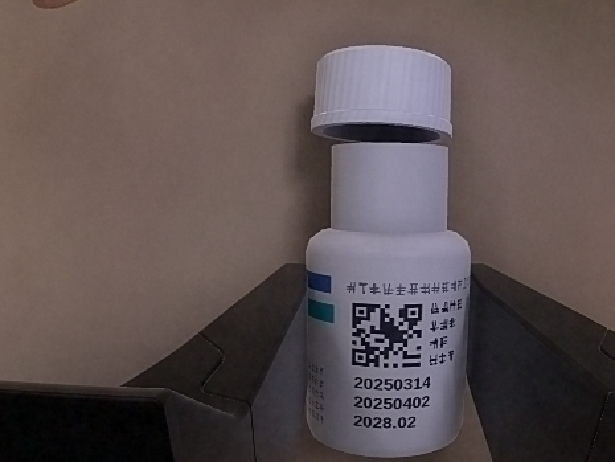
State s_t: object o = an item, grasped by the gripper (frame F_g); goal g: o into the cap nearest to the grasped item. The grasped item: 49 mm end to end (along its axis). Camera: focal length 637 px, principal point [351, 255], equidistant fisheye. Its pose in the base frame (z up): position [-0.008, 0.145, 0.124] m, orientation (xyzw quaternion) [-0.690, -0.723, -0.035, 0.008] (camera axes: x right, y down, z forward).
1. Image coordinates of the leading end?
[389, 146]
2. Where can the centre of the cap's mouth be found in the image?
[381, 134]
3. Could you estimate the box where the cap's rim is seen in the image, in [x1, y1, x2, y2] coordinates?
[321, 123, 441, 143]
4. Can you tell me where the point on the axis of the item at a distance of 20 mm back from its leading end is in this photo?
[388, 268]
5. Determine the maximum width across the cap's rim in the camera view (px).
120
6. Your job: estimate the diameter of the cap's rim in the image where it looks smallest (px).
19
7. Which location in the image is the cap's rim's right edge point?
[441, 137]
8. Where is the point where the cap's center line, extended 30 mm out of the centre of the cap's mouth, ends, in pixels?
[373, 305]
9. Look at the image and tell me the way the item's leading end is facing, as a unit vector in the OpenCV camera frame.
[0.01, -0.99, -0.10]
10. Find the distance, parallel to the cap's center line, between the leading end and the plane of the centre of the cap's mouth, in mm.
3 mm
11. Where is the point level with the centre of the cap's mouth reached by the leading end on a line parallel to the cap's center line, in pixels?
[390, 127]
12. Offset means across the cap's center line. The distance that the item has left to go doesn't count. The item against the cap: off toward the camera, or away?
toward the camera
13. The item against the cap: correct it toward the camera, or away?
away
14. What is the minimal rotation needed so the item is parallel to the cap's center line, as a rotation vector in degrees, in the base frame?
[0, -4, -2]
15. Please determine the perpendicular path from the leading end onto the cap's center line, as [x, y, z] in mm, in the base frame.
[0.0, -0.7, -7.8]
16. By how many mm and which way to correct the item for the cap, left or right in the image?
2 mm left
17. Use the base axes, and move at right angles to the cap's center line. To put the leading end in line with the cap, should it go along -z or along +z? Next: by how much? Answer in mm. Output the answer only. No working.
8 mm -z
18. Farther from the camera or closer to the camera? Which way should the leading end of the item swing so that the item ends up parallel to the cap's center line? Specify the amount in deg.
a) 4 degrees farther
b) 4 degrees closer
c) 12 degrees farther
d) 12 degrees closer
a
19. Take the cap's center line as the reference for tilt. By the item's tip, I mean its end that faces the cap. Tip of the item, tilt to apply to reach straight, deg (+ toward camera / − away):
-4°
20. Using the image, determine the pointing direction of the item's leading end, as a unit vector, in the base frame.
[-1.00, -0.04, 0.06]
